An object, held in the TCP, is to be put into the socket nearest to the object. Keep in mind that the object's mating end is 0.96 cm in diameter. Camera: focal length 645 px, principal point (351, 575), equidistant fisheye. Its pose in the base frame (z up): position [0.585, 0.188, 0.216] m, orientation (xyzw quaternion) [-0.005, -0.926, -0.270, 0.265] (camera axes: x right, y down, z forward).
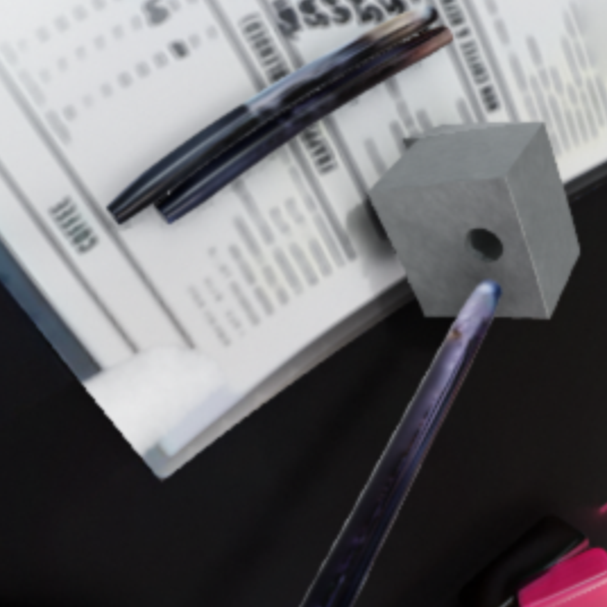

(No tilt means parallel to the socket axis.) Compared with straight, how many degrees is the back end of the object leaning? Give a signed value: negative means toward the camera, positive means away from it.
-2°
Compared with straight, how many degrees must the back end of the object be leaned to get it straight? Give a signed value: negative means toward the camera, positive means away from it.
+2°
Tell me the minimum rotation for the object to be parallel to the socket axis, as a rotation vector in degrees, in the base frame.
[-2, 2, 0]
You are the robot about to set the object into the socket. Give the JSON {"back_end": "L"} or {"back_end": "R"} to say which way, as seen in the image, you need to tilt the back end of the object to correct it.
{"back_end": "L"}
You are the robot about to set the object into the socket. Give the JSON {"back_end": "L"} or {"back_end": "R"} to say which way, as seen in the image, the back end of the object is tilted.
{"back_end": "R"}
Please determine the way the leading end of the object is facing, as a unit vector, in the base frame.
[-0.67, -0.58, -0.47]
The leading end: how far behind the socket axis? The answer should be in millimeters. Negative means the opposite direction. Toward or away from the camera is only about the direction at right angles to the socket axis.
8.3
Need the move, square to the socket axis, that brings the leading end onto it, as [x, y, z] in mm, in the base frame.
[8.1, -9.0, -0.2]
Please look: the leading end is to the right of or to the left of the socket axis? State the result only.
right
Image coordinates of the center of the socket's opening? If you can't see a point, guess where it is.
(483, 245)
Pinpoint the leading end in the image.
(490, 288)
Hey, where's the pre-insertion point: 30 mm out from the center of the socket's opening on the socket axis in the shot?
(447, 301)
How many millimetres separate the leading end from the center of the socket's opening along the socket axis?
6.7 mm
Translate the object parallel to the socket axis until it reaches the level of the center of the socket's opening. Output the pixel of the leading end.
(497, 276)
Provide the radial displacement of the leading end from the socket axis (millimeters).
12.1 mm
